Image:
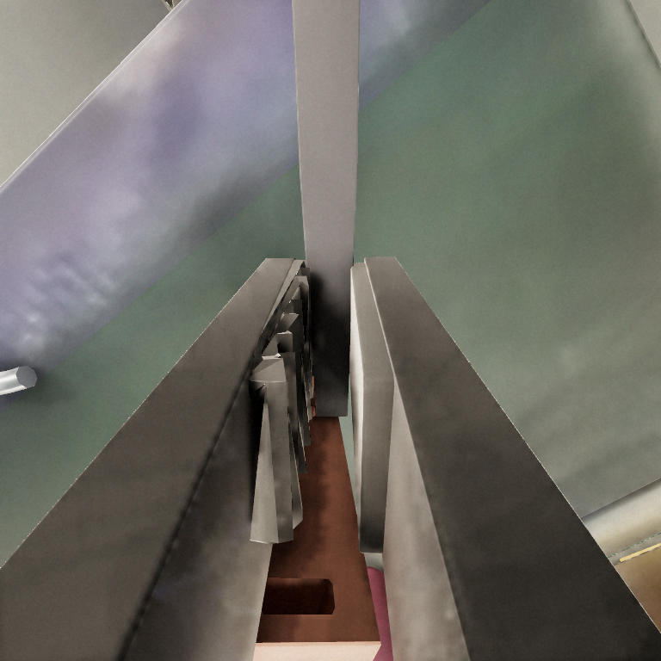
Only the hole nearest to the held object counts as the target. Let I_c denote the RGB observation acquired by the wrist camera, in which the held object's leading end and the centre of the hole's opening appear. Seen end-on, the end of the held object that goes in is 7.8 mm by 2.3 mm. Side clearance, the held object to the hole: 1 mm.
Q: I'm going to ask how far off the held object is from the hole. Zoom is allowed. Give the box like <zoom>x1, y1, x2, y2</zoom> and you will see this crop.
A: <zoom>220, 280, 420, 480</zoom>
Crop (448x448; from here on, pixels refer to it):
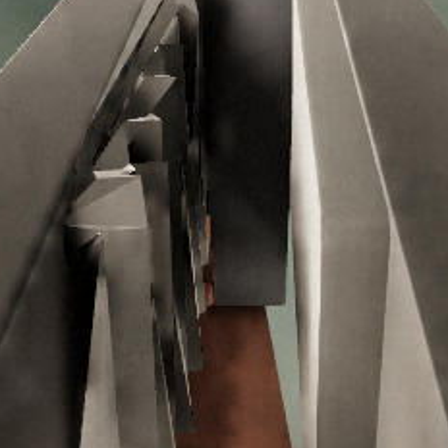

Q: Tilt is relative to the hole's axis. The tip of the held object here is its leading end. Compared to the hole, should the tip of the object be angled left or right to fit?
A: Left.

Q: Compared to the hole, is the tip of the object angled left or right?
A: Right.

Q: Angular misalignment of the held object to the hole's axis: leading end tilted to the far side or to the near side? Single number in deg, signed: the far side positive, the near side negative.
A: -12

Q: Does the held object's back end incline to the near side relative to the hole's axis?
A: No

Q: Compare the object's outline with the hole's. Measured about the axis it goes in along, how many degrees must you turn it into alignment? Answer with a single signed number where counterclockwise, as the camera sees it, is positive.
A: +8 degrees

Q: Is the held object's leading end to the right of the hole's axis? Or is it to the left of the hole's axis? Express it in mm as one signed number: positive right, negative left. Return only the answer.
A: 8.7

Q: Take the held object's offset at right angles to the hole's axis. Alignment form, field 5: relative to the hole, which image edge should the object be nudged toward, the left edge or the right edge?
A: Left edge

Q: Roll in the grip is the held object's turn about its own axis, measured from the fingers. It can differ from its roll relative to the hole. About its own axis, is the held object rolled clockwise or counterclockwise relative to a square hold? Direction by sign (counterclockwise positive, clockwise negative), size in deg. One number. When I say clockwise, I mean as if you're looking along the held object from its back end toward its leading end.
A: 1
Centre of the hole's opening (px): [165, 287]
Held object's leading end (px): [250, 301]
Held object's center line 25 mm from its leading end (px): [248, 53]
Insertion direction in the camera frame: [-0.21, 0.88, 0.42]
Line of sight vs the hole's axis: 52°
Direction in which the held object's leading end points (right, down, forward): [0.01, 0.98, 0.20]
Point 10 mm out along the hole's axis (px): [182, 205]
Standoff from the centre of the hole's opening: 1.5 mm
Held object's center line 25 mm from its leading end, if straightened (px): [311, 76]
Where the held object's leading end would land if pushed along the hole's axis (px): [246, 313]
